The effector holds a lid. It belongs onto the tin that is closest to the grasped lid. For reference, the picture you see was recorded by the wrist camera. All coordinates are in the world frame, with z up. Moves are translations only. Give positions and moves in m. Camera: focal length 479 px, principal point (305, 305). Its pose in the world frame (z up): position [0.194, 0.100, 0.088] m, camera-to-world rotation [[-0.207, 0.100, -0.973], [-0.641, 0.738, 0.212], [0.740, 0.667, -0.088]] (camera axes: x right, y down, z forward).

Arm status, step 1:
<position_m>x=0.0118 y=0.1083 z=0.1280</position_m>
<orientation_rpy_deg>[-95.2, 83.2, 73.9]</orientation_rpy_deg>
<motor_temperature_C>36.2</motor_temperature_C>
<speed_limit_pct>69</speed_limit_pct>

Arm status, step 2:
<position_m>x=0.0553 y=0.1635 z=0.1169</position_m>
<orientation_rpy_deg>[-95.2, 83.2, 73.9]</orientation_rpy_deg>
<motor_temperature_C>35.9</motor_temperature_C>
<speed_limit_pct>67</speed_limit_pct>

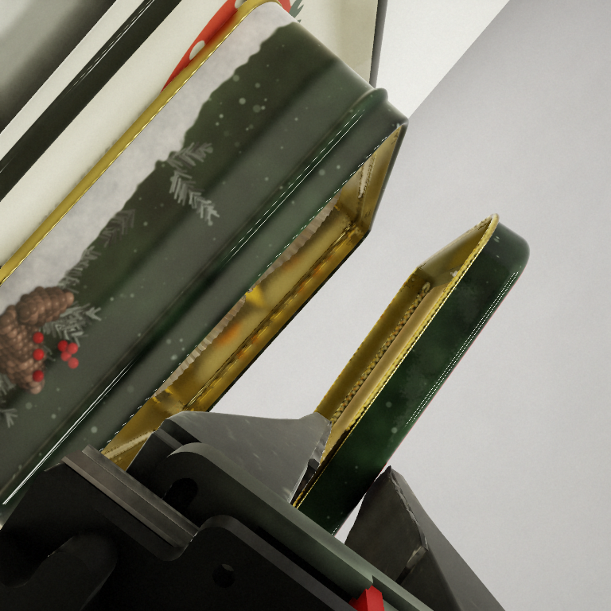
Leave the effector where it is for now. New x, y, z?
x=0.0553 y=0.1635 z=0.1169
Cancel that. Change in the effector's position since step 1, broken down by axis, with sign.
x=0.0435 y=0.0552 z=-0.0111
